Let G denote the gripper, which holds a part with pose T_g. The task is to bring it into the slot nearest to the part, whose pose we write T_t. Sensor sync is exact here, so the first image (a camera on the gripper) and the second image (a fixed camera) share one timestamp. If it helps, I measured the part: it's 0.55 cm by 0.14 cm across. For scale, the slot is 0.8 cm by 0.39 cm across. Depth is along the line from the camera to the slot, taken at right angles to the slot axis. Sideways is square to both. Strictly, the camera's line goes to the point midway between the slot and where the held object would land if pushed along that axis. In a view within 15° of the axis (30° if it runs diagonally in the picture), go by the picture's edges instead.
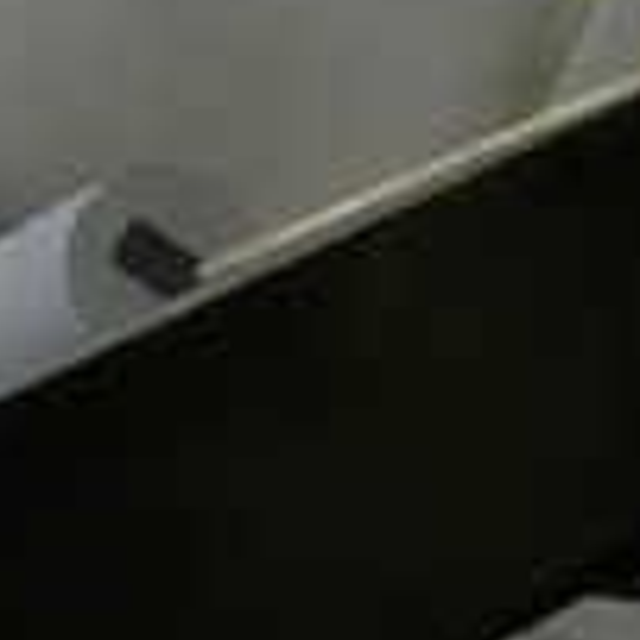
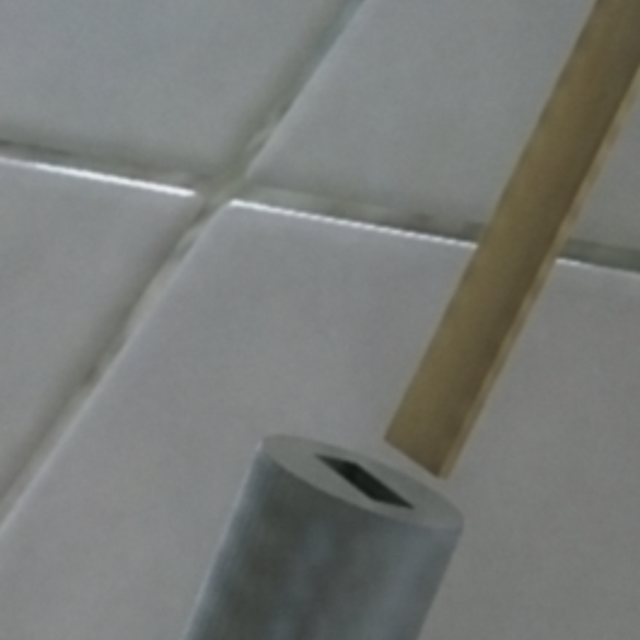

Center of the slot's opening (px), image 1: (168, 269)
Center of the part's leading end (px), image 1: (235, 285)
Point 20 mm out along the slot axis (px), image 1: (294, 204)
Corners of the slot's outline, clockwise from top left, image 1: (134, 213), (229, 278), (202, 324), (106, 260)
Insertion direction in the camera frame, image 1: [-0.56, 0.31, 0.77]
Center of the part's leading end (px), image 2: (415, 458)
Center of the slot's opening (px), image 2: (363, 481)
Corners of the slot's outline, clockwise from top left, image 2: (310, 452), (355, 462), (417, 509), (372, 500)
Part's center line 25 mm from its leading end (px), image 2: (582, 117)
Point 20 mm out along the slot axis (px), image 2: (475, 205)
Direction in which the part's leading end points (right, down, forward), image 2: [-0.45, 0.86, 0.24]
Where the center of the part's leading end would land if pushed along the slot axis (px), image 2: (396, 504)
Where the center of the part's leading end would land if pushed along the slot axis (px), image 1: (215, 295)
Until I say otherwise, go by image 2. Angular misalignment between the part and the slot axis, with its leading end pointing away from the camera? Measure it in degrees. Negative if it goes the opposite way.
1
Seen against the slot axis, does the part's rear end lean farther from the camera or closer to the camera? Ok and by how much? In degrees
Closer, 1°
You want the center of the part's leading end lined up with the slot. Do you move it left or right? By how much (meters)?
Left, 0.0026 m
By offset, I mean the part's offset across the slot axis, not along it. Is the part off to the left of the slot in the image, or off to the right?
It's off to the right.
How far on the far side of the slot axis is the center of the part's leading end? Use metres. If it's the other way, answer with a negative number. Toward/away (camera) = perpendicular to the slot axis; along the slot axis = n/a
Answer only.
-0.0027
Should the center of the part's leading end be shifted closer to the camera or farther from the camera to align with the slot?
Farther
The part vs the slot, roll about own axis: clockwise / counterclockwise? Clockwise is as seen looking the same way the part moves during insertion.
Counterclockwise
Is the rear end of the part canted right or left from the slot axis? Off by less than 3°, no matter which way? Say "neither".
Right
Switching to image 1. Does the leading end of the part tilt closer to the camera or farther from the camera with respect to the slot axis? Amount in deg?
Closer, 4°
